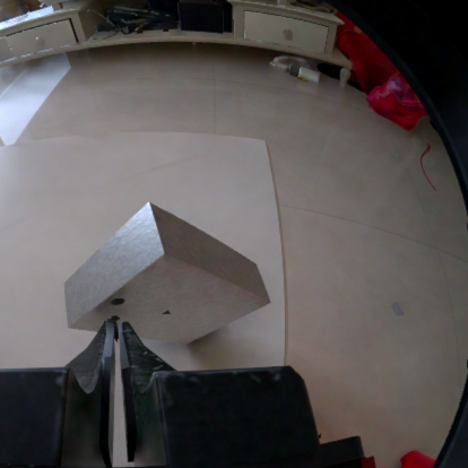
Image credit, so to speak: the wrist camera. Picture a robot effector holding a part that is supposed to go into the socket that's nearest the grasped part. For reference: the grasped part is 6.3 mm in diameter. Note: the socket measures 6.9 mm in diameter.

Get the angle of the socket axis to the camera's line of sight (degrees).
63

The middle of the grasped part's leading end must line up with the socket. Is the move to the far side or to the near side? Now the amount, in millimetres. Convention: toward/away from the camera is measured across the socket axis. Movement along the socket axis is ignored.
8.0 mm to the near side

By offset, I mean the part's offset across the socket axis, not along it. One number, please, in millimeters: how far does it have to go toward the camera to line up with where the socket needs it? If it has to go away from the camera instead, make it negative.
+8.0 mm

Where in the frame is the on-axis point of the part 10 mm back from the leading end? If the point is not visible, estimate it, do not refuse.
(116, 336)

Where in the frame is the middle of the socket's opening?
(117, 301)

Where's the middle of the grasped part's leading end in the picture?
(112, 316)

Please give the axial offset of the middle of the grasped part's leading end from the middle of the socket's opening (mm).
3.4

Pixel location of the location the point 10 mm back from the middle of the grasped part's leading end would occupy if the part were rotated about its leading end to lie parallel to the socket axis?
(115, 335)

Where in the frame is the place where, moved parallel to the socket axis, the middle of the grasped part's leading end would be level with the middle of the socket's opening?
(111, 310)

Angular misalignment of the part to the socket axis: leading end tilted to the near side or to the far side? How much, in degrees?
12 degrees to the near side

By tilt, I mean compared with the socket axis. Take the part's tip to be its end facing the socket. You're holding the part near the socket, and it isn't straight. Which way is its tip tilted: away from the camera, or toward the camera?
toward
